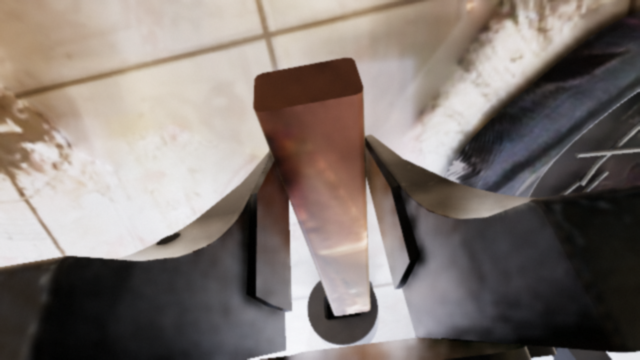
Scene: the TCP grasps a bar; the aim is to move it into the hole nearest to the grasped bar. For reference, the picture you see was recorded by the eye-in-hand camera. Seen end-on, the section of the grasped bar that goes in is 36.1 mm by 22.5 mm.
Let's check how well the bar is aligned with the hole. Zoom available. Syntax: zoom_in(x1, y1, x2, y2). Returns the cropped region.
zoom_in(300, 230, 420, 350)
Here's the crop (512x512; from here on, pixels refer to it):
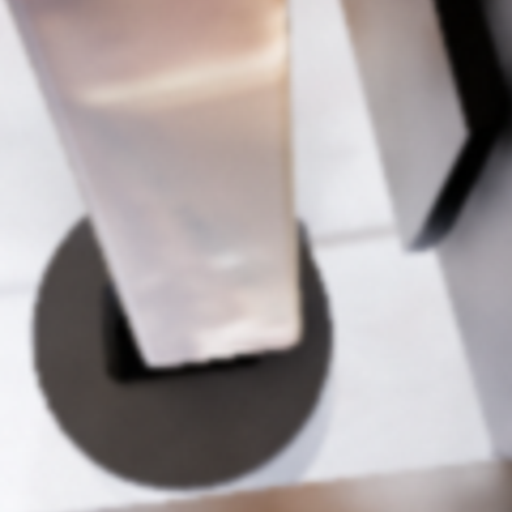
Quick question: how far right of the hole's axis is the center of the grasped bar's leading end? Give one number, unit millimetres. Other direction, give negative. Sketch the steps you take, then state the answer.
Leading end at [215, 306], hole at [179, 323]
Gap along the axis ≈ 14.0 mm
Pushed straight in, it lands at [220, 324]
Its miss has a component of 39.0 px right
Scale that way ≈ 4.24 px/mm
Offset = 39.0 / 4.24 = 9.2 mm
Answer: 9.2
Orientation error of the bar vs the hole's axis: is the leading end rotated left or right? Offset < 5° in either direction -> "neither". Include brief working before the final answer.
Leading end at [215, 306]
50 mm back along its center line: [199, 231]
If it were straight, that would be at [193, 228]
The difference has a component of 5.2 px right
At about 5.06 px/mm, that's 5.2 / 5.06 = 1.0 mm
Its tail end leans asin(1.0 / 50) = 1° that way, so its leading end points left
Answer: neither
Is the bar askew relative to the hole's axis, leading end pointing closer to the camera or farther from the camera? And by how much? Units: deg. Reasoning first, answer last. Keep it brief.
If it were straight, the bar would be seen about 17° from end-on
It's seen about 16° from end-on
Its tail end leans 17 - 16 = 1° closer to the camera, so its leading end points farther from the camera
Answer: 1° farther
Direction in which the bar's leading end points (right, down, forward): [0.14, 0.60, 0.79]
